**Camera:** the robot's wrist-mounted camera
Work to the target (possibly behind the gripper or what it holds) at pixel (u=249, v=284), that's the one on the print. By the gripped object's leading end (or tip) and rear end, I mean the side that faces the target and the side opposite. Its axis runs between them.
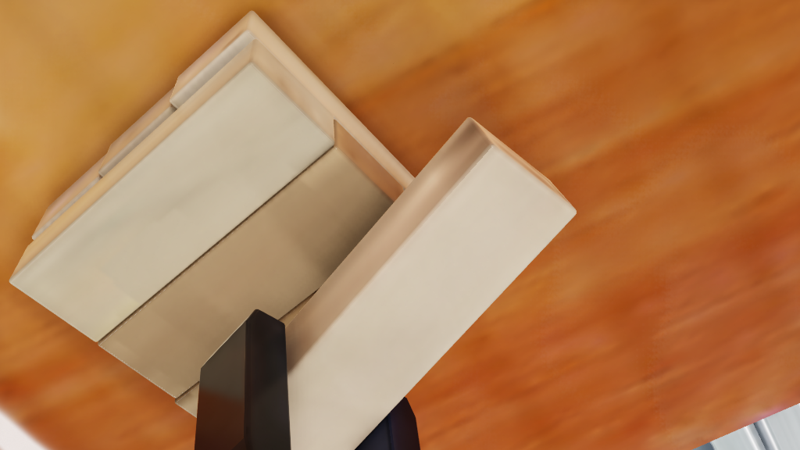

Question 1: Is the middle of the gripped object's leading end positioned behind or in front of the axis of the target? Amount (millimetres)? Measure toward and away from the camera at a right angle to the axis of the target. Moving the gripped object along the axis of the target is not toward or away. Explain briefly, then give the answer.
Leading end at (389, 283), target at (249, 284)
Gap along the axis ≈ 13.8 mm
Pushed straight on, it lands at (384, 248)
Its miss has a component of 34.1 px toward the viewer
Scale that way ≈ 3.71 px/mm
Offset = 34.1 / 3.71 = 9.2 mm
Answer: 9.2 mm in front
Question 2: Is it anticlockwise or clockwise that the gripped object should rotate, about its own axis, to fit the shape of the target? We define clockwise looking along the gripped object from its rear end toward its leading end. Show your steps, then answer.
Across its leading end, its midline runs from (280, 406) to (510, 148)
Matched to the target, that would run from (262, 394) to (527, 164)
So it's rolled about 8° anticlockwise
Answer: Clockwise
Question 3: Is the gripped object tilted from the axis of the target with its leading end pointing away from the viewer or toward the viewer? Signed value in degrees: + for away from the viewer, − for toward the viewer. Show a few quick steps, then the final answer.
If it were straight, the gripped object would be seen about 36° from end-on
It's seen about 34° from end-on
Its rear end leans 36 - 34 = 2° toward the viewer, so its leading end points away from the viewer
Answer: 2
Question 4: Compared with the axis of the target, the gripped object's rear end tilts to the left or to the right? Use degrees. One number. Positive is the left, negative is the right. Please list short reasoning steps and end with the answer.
Leading end at (389, 283)
10 mm back along its center line: (400, 310)
If it were straight, that would be at (394, 313)
The difference has a component of 6.4 px to the right
At about 5.02 px/mm, that's 6.4 / 5.02 = 1.3 mm
Its rear end leans asin(1.3 / 10) = 7° that way, so its leading end points to the left
Answer: -7
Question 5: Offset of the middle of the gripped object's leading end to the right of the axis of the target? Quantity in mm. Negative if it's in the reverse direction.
30.3
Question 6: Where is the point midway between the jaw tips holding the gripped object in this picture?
(315, 384)
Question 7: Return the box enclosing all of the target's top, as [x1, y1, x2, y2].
[94, 144, 412, 401]
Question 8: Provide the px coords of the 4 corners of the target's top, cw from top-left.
(94, 345), (335, 144), (412, 219), (176, 401)
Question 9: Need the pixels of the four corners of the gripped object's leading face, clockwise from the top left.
(468, 114), (550, 180), (323, 427), (235, 383)
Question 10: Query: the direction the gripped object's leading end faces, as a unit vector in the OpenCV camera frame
[-0.22, -0.47, 0.86]
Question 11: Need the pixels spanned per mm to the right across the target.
4.5
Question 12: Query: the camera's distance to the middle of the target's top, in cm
18.9 cm
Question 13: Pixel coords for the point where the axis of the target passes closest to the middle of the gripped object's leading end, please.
(244, 321)
